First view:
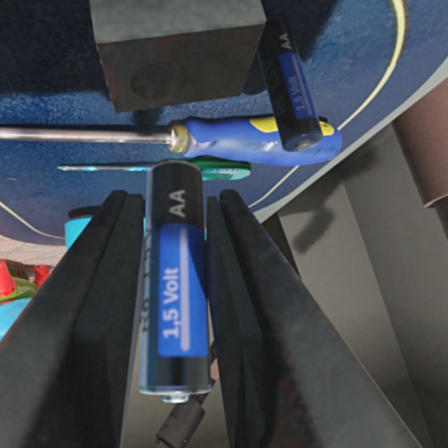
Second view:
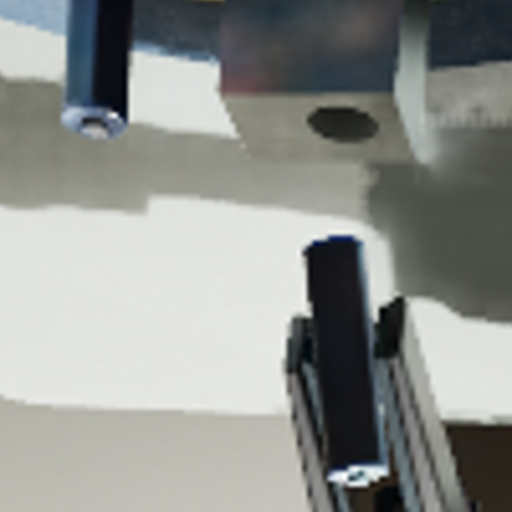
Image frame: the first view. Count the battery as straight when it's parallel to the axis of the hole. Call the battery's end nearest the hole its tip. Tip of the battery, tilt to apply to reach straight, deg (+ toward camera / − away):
10°

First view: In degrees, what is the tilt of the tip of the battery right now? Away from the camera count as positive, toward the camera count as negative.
+10°

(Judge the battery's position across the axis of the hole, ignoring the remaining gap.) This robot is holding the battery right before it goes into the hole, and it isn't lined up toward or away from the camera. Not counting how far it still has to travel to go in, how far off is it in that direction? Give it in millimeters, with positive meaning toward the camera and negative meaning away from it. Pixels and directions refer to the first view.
-1.5 mm

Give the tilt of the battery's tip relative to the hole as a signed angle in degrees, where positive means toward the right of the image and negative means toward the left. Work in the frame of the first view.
+9°

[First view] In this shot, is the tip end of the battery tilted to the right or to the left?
It's tilted to the right.

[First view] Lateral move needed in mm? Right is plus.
0.6 mm

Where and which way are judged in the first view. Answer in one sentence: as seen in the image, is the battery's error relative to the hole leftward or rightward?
Its error is leftward.
